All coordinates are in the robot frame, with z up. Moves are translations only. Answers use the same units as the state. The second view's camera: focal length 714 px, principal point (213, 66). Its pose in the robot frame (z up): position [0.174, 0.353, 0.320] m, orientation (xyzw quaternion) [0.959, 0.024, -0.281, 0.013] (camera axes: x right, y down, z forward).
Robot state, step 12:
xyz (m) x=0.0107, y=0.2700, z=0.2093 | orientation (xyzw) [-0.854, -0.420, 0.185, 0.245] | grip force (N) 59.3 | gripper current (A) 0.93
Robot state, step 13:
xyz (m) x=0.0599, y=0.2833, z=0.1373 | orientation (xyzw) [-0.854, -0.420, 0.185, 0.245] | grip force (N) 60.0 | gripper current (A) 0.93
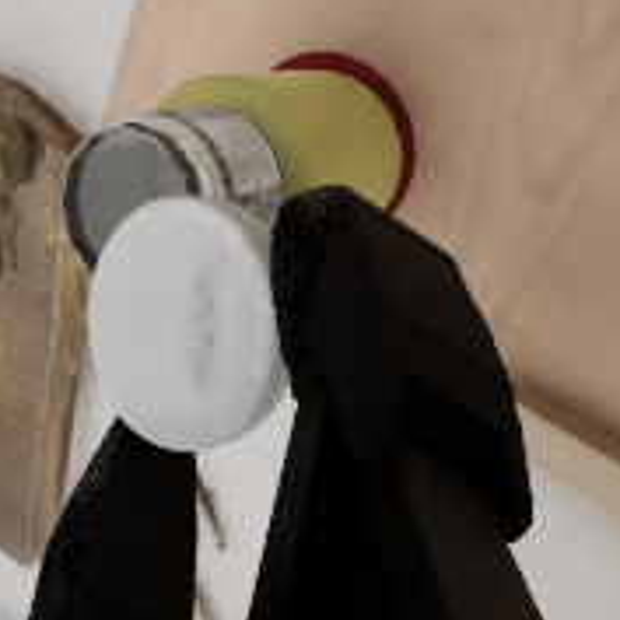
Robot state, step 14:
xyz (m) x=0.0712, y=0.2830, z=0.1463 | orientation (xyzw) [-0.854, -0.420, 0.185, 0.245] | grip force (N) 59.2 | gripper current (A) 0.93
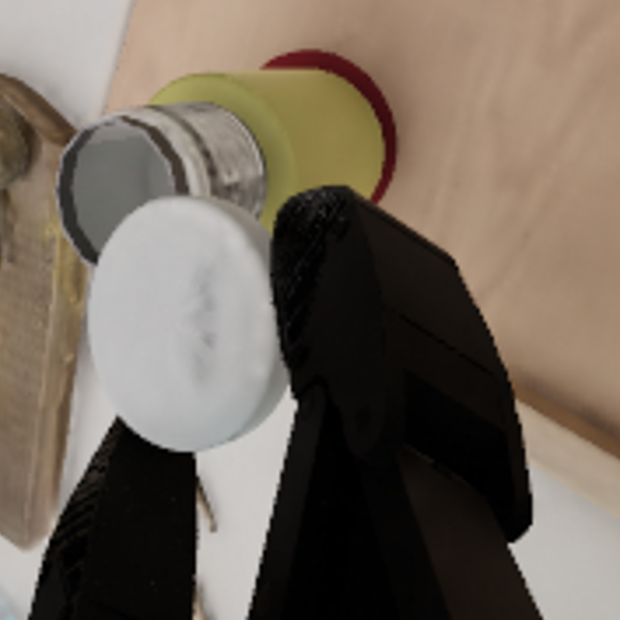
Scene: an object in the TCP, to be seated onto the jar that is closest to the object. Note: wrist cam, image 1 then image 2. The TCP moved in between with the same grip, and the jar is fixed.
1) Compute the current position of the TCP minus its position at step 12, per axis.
x=0.0605, y=0.0130, z=-0.0630
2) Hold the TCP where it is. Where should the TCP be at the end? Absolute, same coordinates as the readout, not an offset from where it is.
x=0.0712, y=0.2830, z=0.1463
